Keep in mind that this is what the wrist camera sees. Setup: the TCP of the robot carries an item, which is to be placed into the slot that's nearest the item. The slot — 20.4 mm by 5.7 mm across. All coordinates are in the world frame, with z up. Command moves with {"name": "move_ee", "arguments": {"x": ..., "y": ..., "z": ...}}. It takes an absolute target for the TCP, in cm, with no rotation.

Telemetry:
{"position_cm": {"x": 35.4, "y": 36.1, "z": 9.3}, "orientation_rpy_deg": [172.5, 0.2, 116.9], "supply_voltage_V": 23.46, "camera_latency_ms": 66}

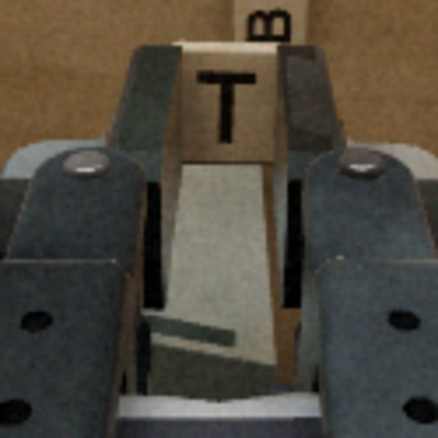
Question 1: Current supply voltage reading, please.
23.46 V
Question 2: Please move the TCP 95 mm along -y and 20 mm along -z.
{"name": "move_ee", "arguments": {"x": 35.4, "y": 26.6, "z": 7.3}}
